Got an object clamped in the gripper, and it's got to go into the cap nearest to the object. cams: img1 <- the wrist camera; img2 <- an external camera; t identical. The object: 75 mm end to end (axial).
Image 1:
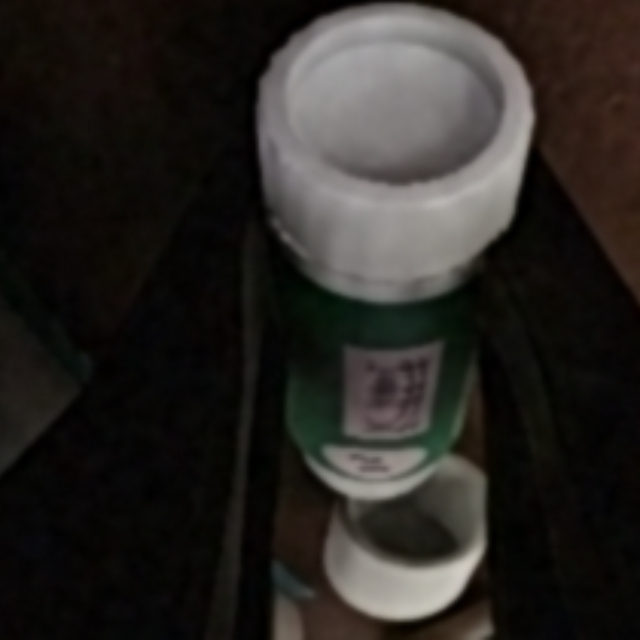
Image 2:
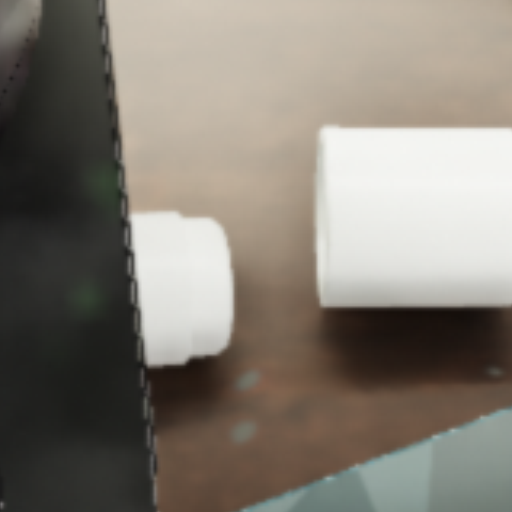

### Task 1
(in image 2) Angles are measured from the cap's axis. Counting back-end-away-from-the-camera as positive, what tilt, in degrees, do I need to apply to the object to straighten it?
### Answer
10 degrees
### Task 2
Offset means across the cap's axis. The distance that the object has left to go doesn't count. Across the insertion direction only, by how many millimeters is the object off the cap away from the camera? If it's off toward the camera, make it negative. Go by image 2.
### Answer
+1.2 mm
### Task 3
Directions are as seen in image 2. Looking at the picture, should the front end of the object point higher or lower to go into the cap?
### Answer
lower
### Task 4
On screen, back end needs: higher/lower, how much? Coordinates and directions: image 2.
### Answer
Higher, 3°
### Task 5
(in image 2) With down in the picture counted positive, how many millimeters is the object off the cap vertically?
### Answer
7.4 mm
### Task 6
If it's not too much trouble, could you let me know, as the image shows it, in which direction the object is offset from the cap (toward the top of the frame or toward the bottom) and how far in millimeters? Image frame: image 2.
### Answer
Toward the bottom of the frame, 7.4 mm
